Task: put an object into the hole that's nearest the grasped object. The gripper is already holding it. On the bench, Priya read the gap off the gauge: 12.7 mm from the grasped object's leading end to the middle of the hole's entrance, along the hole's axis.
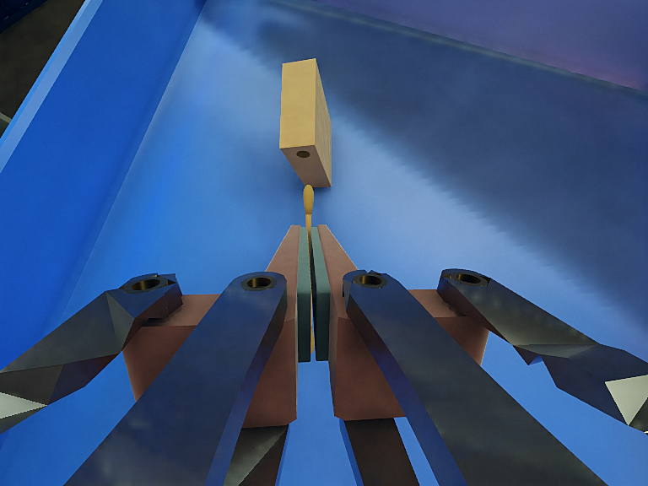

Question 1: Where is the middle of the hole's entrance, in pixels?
(303, 154)
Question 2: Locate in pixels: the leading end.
(308, 185)
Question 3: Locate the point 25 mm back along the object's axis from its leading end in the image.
(308, 240)
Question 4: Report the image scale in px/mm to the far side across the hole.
1.2
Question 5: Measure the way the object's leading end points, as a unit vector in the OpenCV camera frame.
[0.00, -1.00, -0.03]
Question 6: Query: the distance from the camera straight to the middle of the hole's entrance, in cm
11.7 cm
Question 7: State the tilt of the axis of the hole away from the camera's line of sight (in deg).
61°
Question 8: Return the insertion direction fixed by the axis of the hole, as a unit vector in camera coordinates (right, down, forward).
[0.00, -0.99, 0.16]
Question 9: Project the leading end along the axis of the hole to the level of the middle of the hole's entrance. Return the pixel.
(308, 159)
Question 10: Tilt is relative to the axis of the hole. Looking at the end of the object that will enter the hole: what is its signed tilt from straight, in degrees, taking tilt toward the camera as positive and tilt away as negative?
11°
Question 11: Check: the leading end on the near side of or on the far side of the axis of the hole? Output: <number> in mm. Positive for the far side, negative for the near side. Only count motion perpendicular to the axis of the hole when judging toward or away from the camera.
3.9
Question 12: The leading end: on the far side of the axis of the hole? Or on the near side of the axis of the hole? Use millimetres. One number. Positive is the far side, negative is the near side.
3.9
